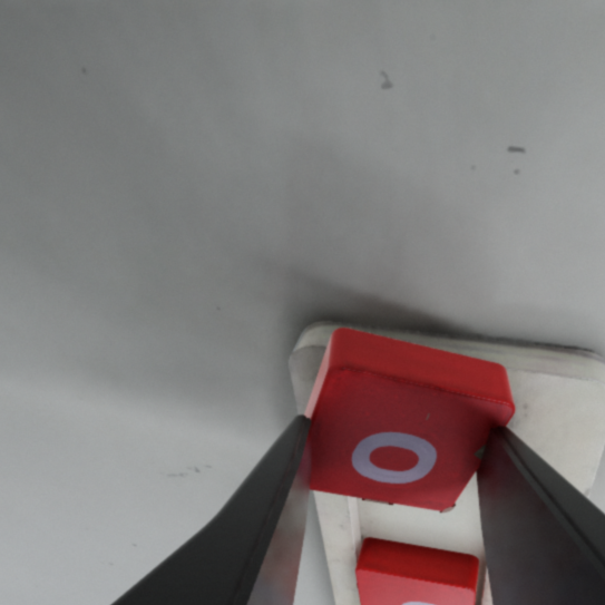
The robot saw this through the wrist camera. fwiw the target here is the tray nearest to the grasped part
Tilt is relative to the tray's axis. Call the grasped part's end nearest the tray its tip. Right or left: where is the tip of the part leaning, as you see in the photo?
left
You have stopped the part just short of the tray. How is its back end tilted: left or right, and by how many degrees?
Right, 13°
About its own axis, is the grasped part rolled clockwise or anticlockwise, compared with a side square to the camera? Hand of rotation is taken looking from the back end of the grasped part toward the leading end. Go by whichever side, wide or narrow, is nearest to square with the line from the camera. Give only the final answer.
clockwise
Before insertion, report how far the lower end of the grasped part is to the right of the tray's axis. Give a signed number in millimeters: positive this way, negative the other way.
-8.2
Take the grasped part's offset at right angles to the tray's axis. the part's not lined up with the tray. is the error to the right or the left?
to the left
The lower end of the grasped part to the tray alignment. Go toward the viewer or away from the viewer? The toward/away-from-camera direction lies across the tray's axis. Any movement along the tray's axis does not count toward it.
away
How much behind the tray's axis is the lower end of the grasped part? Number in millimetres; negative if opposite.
-30.8
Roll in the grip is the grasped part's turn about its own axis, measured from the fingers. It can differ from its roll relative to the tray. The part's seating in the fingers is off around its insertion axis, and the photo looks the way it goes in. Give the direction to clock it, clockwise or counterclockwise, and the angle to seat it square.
counterclockwise, 13°
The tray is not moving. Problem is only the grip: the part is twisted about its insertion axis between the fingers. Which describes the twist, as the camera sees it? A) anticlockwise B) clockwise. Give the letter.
B
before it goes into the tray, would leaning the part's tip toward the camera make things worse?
no
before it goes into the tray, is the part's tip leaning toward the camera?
no
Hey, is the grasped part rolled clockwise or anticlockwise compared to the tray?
clockwise
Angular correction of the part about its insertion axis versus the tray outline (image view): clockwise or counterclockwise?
counterclockwise
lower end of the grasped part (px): [396, 408]
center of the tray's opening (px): [419, 488]
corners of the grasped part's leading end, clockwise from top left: [334, 323], [512, 365], [445, 474], [293, 446]
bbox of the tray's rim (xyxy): [330, 366, 512, 579]
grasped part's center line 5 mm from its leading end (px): [397, 429]
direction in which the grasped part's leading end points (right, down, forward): [-0.04, -0.63, 0.78]
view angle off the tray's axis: 56°
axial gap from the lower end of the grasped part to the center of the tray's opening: 5.5 mm
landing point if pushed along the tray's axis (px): [402, 386]
